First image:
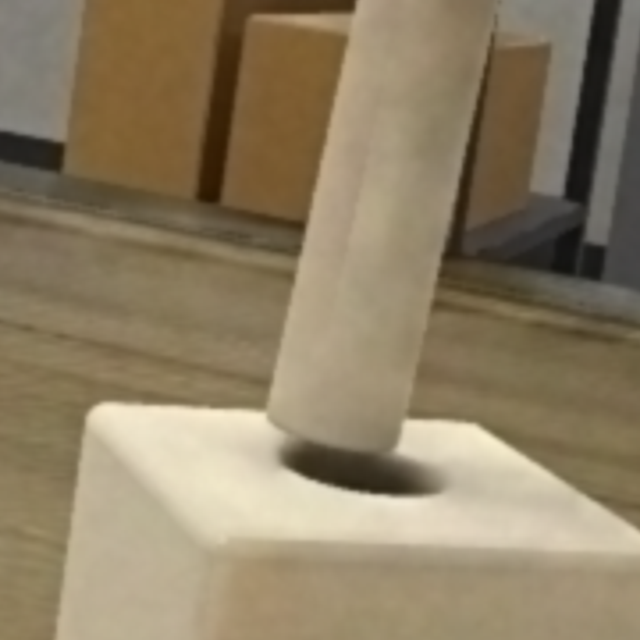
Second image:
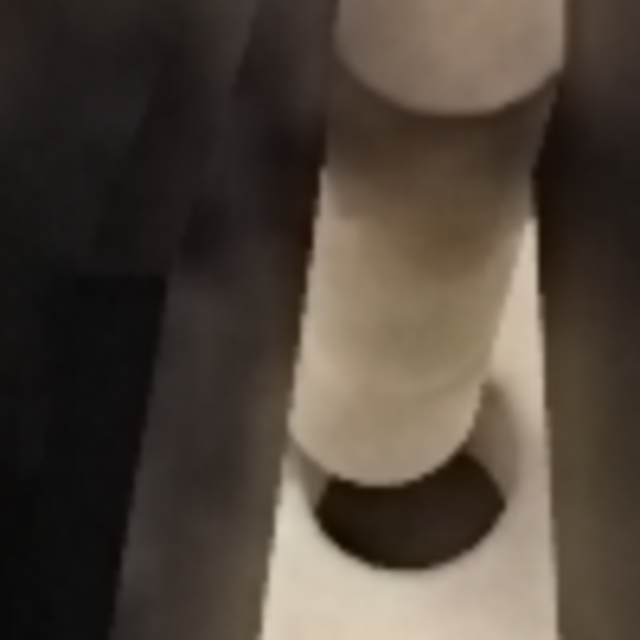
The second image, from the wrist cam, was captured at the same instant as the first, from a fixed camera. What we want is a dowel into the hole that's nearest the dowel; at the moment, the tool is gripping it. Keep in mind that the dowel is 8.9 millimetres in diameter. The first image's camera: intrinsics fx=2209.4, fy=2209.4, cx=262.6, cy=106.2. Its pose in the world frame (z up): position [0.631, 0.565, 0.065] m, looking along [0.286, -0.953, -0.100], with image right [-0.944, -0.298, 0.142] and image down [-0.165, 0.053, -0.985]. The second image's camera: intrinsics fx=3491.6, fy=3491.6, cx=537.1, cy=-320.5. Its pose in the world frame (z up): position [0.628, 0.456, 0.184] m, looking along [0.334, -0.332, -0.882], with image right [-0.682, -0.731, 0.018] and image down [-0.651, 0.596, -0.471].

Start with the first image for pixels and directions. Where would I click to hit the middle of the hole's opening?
(365, 468)
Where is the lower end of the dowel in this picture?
(331, 433)
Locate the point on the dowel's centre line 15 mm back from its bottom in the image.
(381, 210)
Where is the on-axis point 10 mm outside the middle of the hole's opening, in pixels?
(388, 317)
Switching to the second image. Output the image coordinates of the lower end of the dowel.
(379, 389)
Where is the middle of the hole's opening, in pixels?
(407, 456)
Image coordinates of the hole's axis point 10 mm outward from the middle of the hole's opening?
(403, 391)
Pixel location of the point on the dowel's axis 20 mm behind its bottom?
(404, 251)
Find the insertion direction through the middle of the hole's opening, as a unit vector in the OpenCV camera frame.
[-0.02, 0.47, 0.88]
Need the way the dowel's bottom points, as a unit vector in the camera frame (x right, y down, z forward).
[-0.09, 0.45, 0.89]
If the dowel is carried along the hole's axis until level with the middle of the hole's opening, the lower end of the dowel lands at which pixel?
(380, 399)
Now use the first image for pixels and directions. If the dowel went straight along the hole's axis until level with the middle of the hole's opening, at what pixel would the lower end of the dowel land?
(327, 456)
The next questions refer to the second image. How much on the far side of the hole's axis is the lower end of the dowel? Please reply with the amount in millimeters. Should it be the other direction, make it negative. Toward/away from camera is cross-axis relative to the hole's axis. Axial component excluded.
+2.7
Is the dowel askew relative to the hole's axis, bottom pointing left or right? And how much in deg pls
4.0 degrees left
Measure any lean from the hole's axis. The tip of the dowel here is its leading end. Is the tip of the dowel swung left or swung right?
It's swung left.
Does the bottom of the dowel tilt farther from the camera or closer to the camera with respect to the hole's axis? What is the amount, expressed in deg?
1.3 degrees farther
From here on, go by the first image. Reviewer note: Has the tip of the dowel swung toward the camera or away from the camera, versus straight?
The tip has swung 1.5° toward the camera.
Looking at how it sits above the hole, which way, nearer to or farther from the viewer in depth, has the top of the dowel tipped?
Away from the viewer
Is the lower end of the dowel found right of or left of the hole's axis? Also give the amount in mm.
2.5 mm left
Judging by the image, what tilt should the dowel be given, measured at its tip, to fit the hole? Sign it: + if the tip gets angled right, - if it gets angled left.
4.0°
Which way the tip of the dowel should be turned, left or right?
It should be turned to the right.
